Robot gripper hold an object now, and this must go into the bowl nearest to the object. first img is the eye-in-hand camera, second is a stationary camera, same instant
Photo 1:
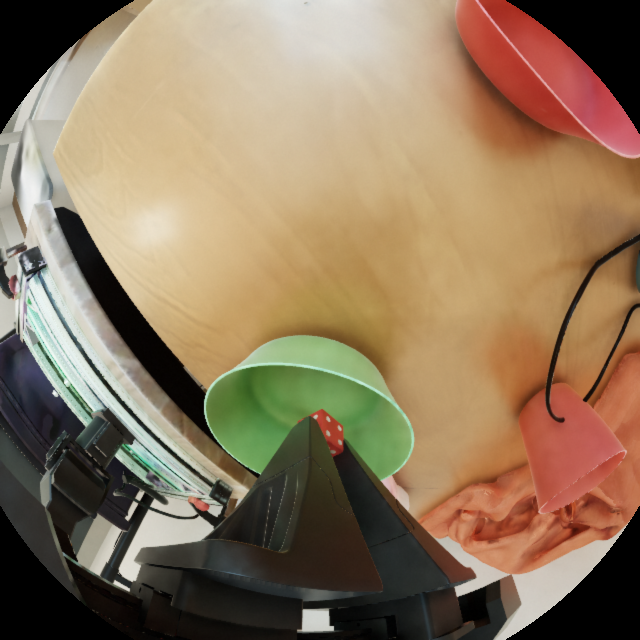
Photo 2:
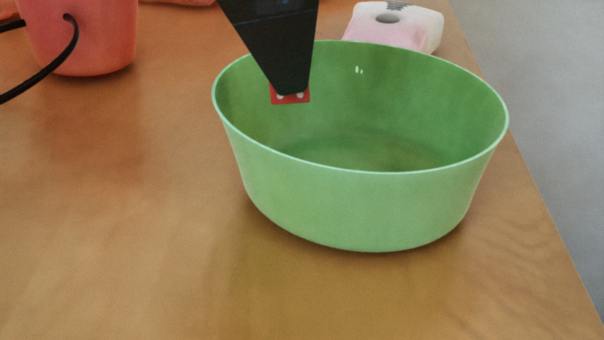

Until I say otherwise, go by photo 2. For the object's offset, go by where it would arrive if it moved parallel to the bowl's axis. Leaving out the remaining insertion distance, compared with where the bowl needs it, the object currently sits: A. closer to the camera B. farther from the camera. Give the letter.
A
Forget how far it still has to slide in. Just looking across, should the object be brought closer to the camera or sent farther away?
farther away
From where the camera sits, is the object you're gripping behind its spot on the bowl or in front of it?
In front
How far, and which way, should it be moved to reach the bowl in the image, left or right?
27.0 mm right
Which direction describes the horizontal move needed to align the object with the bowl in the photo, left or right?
Right
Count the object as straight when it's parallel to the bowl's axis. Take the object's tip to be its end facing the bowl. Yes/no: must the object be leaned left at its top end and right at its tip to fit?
no
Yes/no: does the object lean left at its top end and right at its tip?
yes
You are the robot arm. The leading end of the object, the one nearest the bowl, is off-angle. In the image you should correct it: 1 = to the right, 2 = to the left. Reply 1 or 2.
2
